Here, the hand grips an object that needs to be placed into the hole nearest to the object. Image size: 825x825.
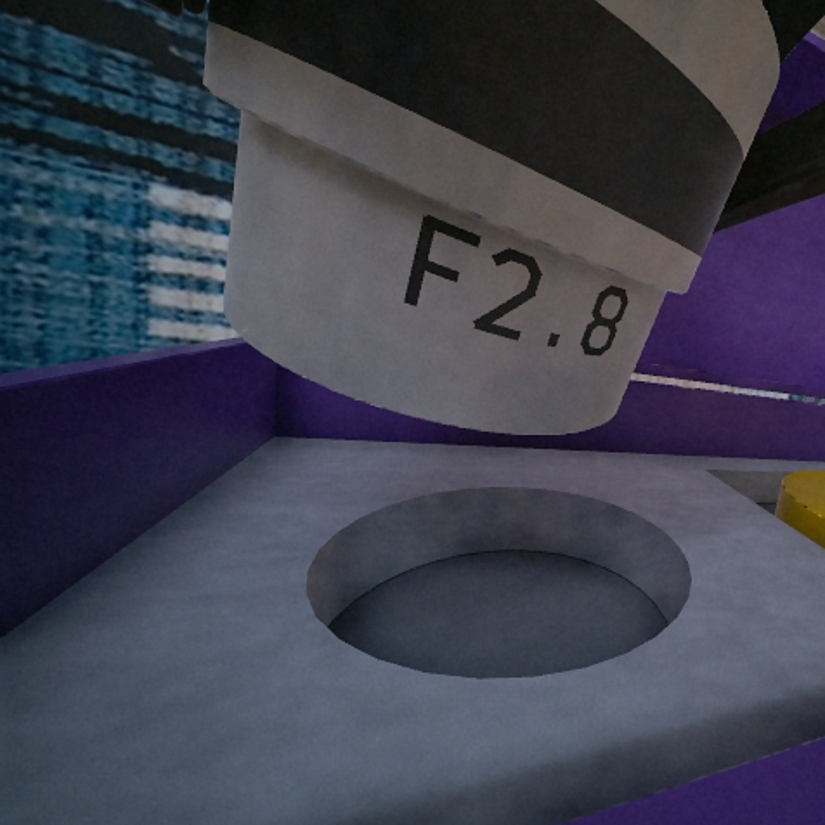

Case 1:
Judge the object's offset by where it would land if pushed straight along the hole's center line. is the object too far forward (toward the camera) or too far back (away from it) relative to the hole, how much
too far forward, 1.1 mm

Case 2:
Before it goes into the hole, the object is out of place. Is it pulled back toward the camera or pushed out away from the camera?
Pulled back

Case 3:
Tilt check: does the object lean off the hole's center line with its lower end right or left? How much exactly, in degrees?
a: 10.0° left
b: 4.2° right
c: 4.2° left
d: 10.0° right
a

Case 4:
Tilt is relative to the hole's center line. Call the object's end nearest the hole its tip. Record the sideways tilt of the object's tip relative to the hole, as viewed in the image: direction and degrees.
Left, 10.0°

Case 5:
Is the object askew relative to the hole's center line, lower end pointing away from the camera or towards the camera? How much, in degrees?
13.5° away

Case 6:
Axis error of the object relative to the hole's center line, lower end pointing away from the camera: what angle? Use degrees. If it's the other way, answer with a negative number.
13.5

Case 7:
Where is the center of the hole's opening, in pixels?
(524,548)

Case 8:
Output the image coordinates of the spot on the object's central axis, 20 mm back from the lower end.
(498,210)

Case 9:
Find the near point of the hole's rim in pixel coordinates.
(531,678)

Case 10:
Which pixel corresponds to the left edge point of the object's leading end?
(247,285)

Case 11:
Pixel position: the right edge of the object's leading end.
(614,395)

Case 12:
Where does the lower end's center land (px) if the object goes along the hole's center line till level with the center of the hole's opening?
(440,552)

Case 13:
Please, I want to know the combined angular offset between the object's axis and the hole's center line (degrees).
16.8
